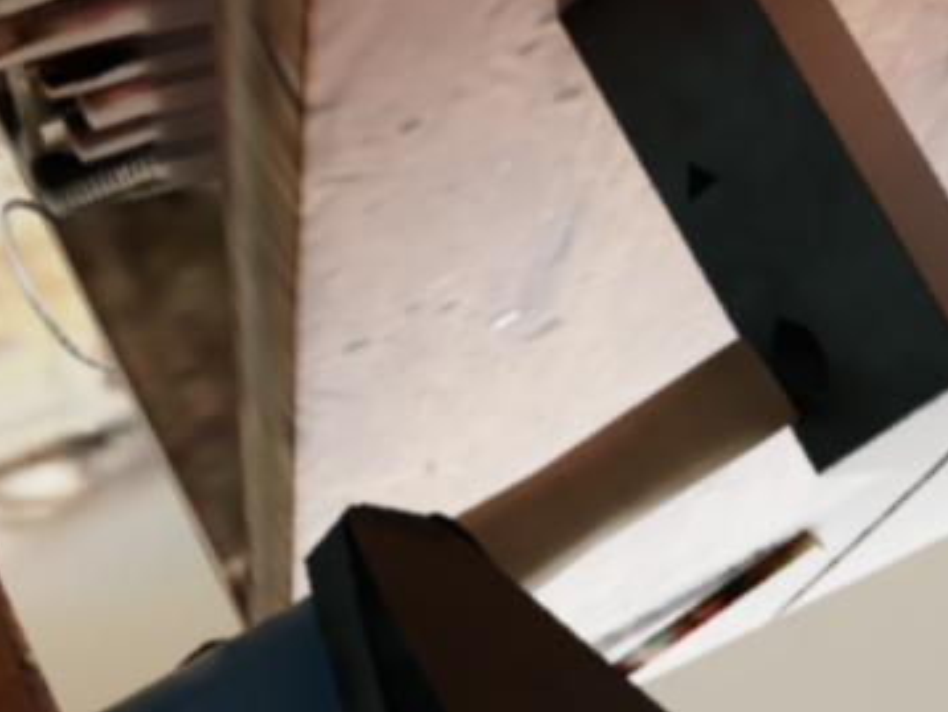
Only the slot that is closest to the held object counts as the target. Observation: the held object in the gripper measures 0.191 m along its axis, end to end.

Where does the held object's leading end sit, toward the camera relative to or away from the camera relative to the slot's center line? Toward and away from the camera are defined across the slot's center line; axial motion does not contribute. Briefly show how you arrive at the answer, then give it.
Leading end at x=770, y=376, slot at x=800, y=358
Gap along the axis ≈ 1.8 mm
Pushed straight in, it lands at x=776, y=376
Its miss has a component of 23.0 px away from the camera
Scale that way ≈ 6.87 px/mm
Offset = 23.0 / 6.87 = 3.3 mm
Final answer: away
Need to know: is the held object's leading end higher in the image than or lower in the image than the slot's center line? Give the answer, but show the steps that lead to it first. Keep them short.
Leading end at x=770, y=376, slot at x=800, y=358
Gap along the axis ≈ 1.8 mm
Pushed straight in, it lands at x=776, y=376
Its miss has a component of 19.8 px down in the image
Scale that way ≈ 7.57 px/mm
Offset = 19.8 / 7.57 = 2.6 mm
Final answer: lower
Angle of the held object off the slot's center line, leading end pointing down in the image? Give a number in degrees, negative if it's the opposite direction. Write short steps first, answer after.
Leading end at x=770, y=376
50 mm back along its center line: x=639, y=463
If it were straight, that would be at x=572, y=366
The difference has a component of 91.2 px down in the image
At about 9.62 px/mm, that's 91.2 / 9.62 = 9.5 mm
Its tail end leans asin(9.5 / 50) = 11° that way, so its leading end points up in the image
Final answer: -11
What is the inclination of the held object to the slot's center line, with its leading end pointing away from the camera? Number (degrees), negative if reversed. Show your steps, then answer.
Leading end at x=770, y=376
50 mm back along its center line: x=639, y=463
If it were straight, that would be at x=572, y=366
The difference has a component of 64.7 px toward the camera
At about 8.26 px/mm, that's 64.7 / 8.26 = 7.8 mm
Its tail end leans asin(7.8 / 50) = 9° that way, so its leading end points away from the camera
Final answer: +9
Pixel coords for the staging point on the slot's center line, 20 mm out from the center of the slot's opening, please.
x=735, y=353
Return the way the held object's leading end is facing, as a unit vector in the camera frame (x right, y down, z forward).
[0.34, -0.30, 0.89]
